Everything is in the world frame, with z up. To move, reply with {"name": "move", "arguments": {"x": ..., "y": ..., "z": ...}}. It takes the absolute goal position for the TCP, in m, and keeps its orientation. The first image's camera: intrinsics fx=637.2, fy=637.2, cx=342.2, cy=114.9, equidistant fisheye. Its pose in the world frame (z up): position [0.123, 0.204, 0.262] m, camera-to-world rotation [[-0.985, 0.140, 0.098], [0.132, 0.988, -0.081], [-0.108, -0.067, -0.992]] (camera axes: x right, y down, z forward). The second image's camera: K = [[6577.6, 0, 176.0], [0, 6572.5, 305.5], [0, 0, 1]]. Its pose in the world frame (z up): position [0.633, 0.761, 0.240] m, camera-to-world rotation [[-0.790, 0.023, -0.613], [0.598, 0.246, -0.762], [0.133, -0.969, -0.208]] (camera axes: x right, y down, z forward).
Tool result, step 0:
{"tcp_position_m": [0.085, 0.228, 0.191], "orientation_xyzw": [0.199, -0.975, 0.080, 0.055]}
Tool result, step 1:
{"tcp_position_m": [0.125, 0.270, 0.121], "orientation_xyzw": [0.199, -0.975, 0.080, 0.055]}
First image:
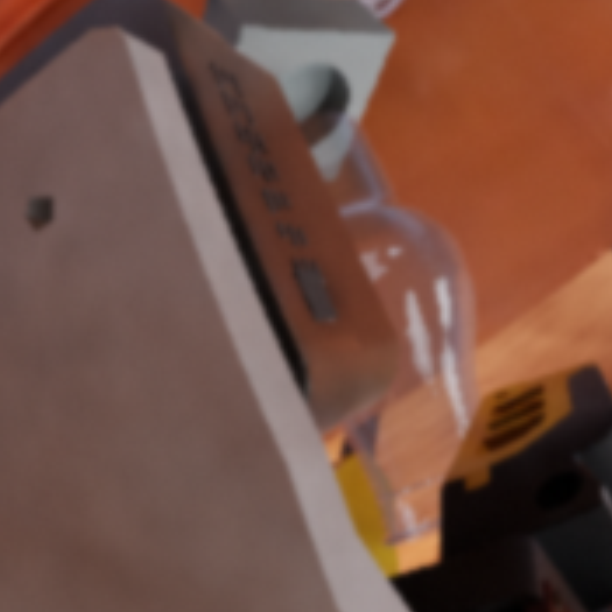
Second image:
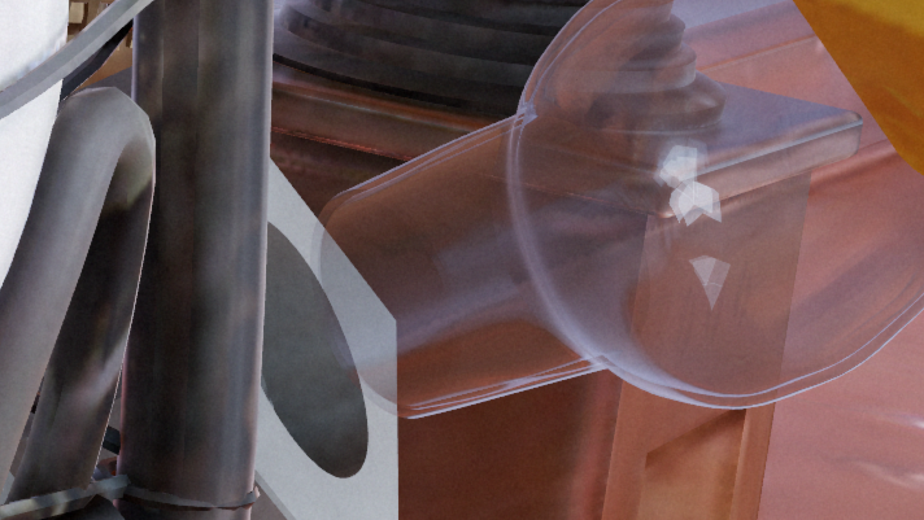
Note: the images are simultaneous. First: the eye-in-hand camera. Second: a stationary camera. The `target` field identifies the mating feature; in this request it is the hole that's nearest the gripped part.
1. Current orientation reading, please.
[0.199, -0.975, 0.080, 0.055]

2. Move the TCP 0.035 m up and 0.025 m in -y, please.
{"name": "move", "arguments": {"x": 0.125, "y": 0.245, "z": 0.156}}
